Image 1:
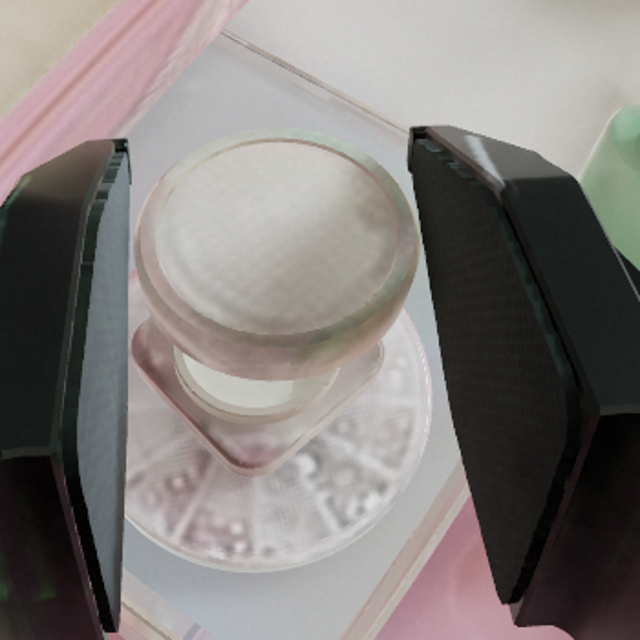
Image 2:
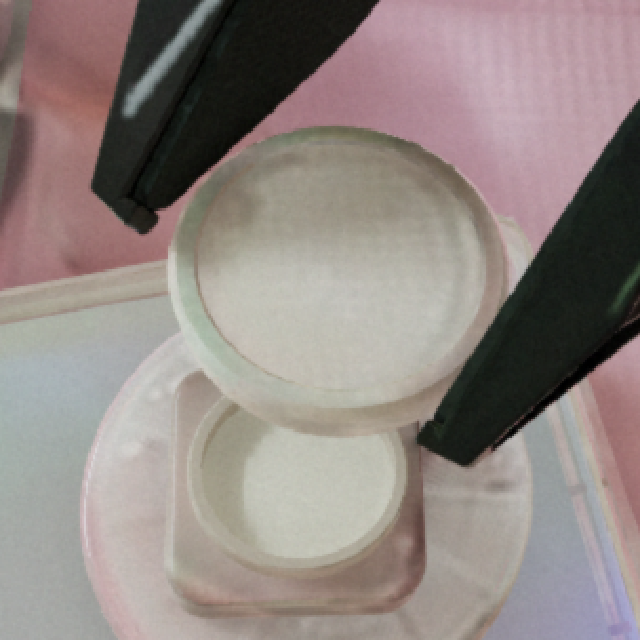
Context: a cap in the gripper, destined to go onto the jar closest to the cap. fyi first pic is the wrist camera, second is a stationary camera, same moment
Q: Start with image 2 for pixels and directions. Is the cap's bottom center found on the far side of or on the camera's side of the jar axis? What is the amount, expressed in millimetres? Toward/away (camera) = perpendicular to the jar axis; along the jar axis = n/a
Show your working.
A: Image 2: bottom at (342, 287), jar at (298, 466)
Image 1: bottom at (276, 262), jar at (258, 336)
Let g be the gap along the axis, d the offset away from image 2's camera, and s the offset to the right in image 2
s ≈ 2.9 mm
In image 2 it looks 17.1 mm out along the axis: 0.33 g + 0.94 d - 0.03 s = 17.1
In image 1 it looks 8.5 mm out along the axis: 0.39 g - 0.69 d - 0.62 s = 8.5
Solving: g = 36.2 mm, d = 5.6 mm
=> 5.6 mm to the far side

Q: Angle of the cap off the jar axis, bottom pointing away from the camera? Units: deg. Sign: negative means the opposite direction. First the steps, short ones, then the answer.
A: Bottom at (342, 287)
10 mm back along its center line: (340, 241)
If it were straight, that would be at (347, 235)
The difference has a component of 6.9 px towards the camera
At about 9.7 px/mm, that's 6.9 / 9.7 = 0.7 mm
Its upper end leans asin(0.7 / 10) = 4° that way, so its bottom points away from the camera
=> 4
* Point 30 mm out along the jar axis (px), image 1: (265, 241)
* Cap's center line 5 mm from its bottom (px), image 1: (278, 238)
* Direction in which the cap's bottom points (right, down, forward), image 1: [-0.01, 0.63, 0.77]
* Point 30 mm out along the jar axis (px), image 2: (305, 363)
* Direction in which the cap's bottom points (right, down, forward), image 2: [-0.11, 0.43, 0.89]
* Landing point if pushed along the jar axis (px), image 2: (327, 426)
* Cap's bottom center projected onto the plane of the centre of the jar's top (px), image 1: (265, 374)
